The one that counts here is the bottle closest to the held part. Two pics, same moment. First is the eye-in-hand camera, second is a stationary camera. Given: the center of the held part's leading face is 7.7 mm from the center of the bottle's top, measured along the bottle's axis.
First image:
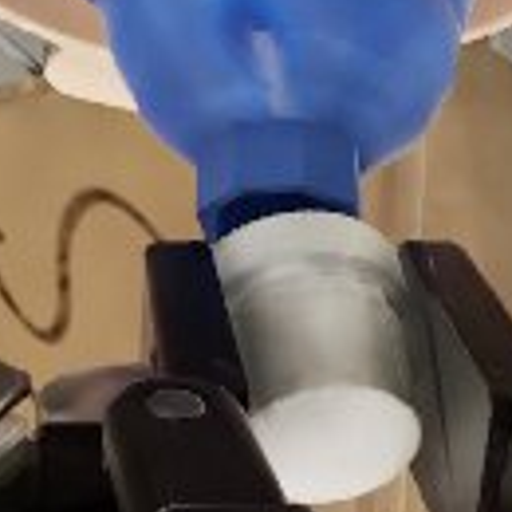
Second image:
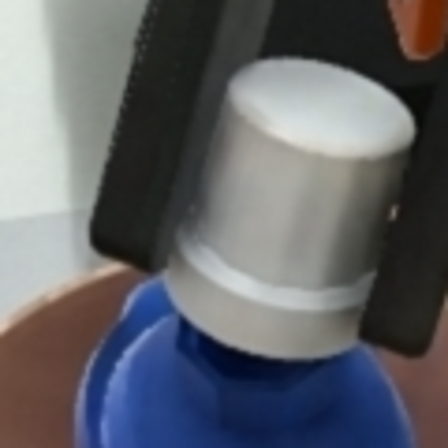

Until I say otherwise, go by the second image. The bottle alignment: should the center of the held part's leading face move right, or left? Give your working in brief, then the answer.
Leading end at (272, 288), bottle at (259, 323)
Gap along the axis ≈ 7.7 mm
Pushed straight on, it lands at (271, 328)
Its miss has a component of 12.8 px right
Scale that way ≈ 8.61 px/mm
Offset = 12.8 / 8.61 = 1.5 mm
=> left
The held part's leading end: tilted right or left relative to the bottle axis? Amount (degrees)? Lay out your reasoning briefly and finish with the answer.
Leading end at (272, 288)
20 mm back along its center line: (315, 133)
If it were straight, that would be at (272, 163)
The difference has a component of 44.4 px right
At about 10.1 px/mm, that's 44.4 / 10.1 = 4.4 mm
Its rear end leans asin(4.4 / 20) = 13° that way, so its leading end points left
=> left, 13°
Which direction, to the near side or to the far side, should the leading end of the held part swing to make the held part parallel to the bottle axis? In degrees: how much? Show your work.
Leading end at (272, 288)
20 mm back along its center line: (315, 133)
If it were straight, that would be at (272, 163)
The difference has a component of 39.1 px to the far side
At about 7.23 px/mm, that's 39.1 / 7.23 = 5.4 mm
Its rear end leans asin(5.4 / 20) = 16° that way, so its leading end points to the near side
=> far side, 16°
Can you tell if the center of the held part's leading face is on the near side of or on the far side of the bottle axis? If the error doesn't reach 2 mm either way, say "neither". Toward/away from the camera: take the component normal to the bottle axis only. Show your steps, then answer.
The second image: leading end at (272, 288), bottle at (259, 323)
The first image: leading end at (292, 286), bottle at (279, 224)
Let g be the gap along the axis, d the offset away from the second image's camera, and s the offset to the right in the second image
s ≈ 1.5 mm
In the second image it looks 3.9 mm out along the axis: 0.58 g + 0.81 d - 0.01 s = 3.9
In the first image it looks 7.1 mm out along the axis: 0.89 g - 0.44 d - 0.1 s = 7.1
Solving: g = 7.8 mm, d = -0.7 mm
=> neither
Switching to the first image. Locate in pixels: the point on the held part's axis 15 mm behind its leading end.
(314, 388)
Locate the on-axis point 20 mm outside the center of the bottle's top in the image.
(276, 385)
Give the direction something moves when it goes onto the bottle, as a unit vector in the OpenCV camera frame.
[0.08, -0.88, 0.46]
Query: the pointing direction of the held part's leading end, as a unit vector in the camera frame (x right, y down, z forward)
[-0.04, -0.68, 0.73]
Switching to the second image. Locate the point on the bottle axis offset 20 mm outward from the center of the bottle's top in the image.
(257, 209)
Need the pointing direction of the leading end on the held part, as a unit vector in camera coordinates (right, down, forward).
[-0.27, 0.79, 0.55]
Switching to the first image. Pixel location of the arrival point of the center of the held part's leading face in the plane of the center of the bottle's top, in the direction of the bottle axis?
(293, 226)
